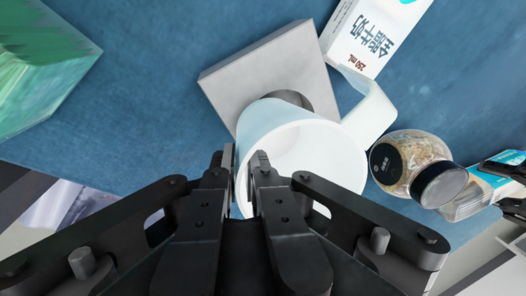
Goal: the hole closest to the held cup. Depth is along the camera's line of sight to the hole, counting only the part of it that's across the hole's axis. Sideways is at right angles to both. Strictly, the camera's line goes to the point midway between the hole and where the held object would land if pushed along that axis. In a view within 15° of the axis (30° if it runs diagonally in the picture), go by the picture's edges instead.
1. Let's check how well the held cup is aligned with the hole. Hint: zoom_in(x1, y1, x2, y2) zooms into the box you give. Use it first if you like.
zoom_in(170, 30, 360, 220)
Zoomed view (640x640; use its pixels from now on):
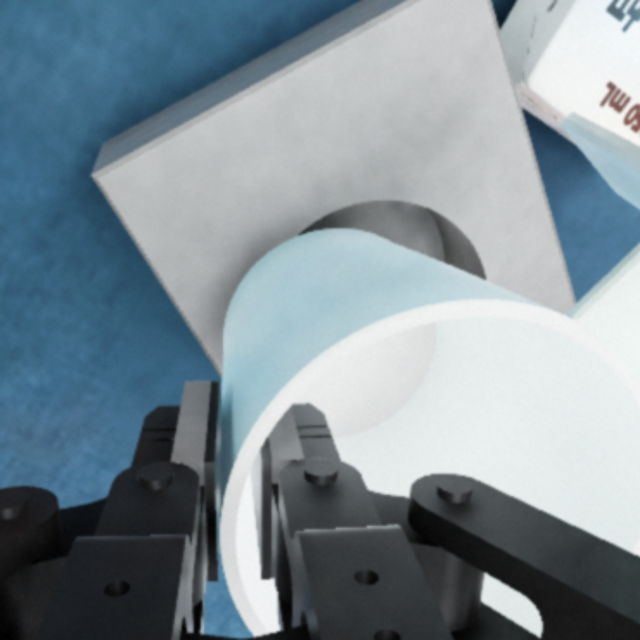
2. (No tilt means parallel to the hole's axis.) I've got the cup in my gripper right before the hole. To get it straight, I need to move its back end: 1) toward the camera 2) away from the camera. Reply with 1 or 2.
2
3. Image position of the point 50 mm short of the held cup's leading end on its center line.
(375, 405)
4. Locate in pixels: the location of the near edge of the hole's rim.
(316, 220)
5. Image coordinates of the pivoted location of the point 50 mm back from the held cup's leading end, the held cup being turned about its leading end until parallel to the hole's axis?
(378, 425)
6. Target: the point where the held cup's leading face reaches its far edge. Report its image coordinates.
(385, 421)
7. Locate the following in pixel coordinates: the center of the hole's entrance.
(374, 321)
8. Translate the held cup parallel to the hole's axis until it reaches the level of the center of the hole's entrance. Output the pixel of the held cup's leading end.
(329, 331)
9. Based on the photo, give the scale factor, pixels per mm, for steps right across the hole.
3.2
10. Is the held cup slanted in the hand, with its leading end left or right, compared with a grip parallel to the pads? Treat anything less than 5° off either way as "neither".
neither
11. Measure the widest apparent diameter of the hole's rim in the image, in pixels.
242 px
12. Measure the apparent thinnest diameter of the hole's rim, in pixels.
212 px
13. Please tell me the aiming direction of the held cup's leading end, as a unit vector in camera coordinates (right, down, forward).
[-0.17, -0.38, 0.91]
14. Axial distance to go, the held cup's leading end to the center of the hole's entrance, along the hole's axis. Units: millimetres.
6 mm
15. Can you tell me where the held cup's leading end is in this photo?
(334, 340)
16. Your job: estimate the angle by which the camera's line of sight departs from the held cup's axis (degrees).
21°
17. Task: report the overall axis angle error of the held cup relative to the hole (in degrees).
6°
